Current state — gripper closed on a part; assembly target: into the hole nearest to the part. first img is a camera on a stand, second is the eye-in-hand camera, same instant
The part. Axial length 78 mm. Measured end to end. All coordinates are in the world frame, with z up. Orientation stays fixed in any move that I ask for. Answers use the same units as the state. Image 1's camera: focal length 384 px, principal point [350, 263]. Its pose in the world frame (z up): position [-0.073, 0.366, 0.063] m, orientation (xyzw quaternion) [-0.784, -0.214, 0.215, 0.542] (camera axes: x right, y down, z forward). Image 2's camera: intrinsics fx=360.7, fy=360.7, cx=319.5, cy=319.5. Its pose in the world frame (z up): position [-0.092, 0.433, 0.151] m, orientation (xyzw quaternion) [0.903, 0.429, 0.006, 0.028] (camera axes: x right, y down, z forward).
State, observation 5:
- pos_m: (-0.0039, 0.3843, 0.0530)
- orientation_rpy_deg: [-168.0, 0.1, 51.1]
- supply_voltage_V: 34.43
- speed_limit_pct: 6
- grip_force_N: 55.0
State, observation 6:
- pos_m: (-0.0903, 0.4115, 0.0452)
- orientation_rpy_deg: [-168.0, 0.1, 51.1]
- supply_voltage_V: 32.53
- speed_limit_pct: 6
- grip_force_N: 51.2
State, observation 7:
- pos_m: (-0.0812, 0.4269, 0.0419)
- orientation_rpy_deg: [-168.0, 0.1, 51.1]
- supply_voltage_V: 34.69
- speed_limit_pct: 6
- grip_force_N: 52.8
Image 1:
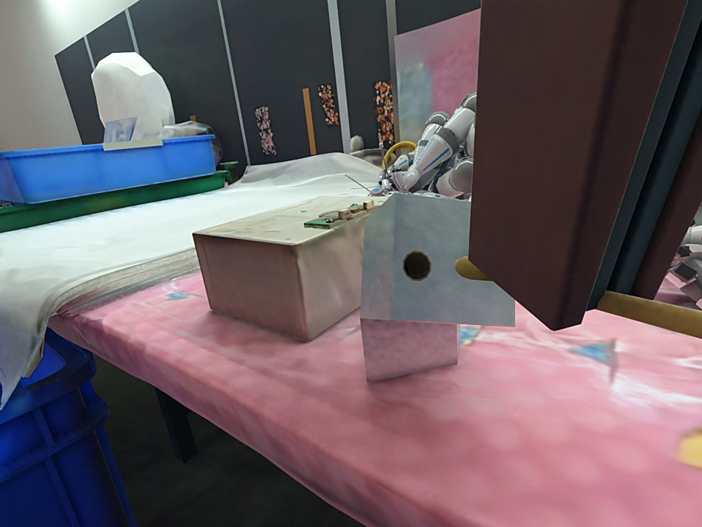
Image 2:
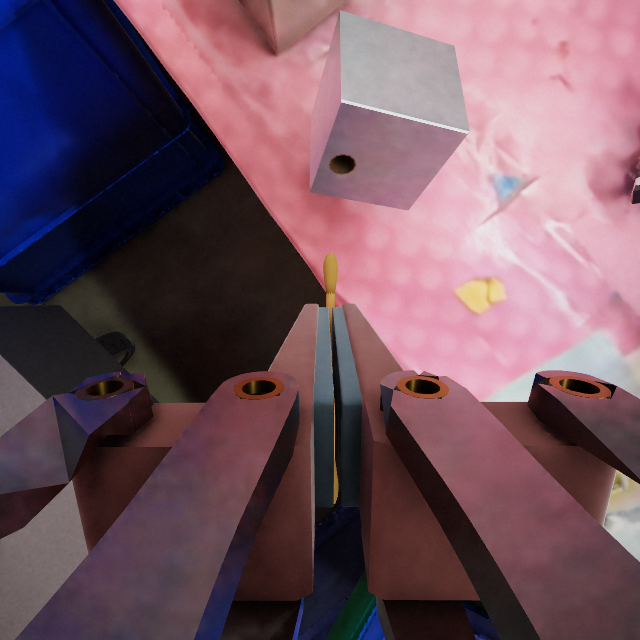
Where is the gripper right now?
(-0.0812, 0.4269, 0.0419)

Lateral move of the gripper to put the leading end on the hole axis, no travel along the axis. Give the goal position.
(-0.0795, 0.4308, 0.0446)

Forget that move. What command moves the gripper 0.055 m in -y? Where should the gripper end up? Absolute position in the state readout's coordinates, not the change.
(-0.0812, 0.3719, 0.0419)
